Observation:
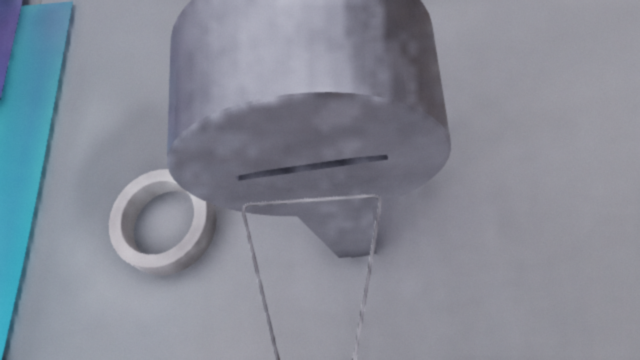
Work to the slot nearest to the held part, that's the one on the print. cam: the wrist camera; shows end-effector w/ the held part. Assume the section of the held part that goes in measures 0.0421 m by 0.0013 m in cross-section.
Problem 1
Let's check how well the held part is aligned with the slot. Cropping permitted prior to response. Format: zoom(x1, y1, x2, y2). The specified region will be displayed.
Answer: zoom(160, 70, 450, 360)
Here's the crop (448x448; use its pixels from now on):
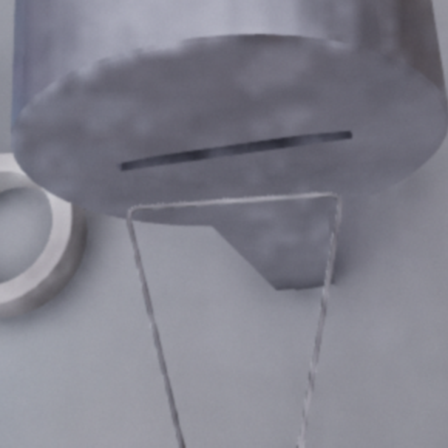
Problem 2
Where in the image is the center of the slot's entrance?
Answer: x=232, y=150
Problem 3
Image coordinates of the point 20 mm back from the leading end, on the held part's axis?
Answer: x=238, y=296
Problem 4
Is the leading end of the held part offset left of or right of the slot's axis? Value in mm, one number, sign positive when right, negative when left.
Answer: -0.3
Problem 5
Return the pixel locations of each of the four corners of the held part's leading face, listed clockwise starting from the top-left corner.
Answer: x=128, y=203, x=339, y=189, x=339, y=191, x=129, y=205
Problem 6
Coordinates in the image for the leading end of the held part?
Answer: x=233, y=197
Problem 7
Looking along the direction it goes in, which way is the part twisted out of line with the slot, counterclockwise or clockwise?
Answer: It's twisted 8° clockwise out of line.
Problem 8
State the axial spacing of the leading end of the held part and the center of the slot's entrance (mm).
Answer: 5.7
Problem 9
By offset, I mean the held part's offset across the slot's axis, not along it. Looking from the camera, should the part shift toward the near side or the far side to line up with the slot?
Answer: Near side
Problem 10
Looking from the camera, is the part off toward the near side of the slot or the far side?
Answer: Far side
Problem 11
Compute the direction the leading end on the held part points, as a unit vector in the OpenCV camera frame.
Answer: [-0.05, -0.91, 0.41]
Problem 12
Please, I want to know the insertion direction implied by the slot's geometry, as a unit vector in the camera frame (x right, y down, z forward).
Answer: [-0.06, -0.91, 0.40]
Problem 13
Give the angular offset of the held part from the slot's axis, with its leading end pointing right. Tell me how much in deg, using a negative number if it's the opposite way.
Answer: 1
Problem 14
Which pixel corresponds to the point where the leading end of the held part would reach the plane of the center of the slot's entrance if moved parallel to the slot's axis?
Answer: x=232, y=171
